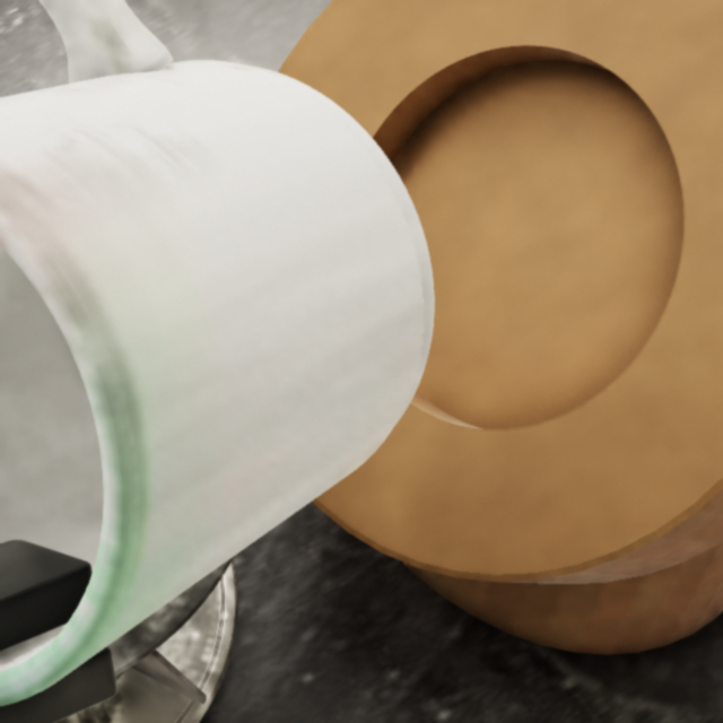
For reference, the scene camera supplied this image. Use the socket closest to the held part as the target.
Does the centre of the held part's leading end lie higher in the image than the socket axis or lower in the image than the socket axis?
Lower

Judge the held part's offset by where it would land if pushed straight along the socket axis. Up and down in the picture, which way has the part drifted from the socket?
Down

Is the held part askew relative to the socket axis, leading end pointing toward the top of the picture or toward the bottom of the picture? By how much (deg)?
21 degrees up

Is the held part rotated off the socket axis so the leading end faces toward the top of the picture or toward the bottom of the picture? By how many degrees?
21 degrees up

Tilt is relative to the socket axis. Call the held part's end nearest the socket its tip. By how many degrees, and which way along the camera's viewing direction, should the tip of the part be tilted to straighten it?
7° toward the camera

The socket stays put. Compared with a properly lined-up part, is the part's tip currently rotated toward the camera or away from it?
The tip is rotated 7° away from the camera.
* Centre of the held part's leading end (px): [251, 274]
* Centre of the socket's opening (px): [502, 236]
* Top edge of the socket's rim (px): [560, 49]
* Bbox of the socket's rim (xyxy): [338, 45, 683, 428]
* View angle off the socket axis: 29 degrees

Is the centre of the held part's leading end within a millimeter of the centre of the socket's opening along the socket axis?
No
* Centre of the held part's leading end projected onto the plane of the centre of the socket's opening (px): [477, 333]
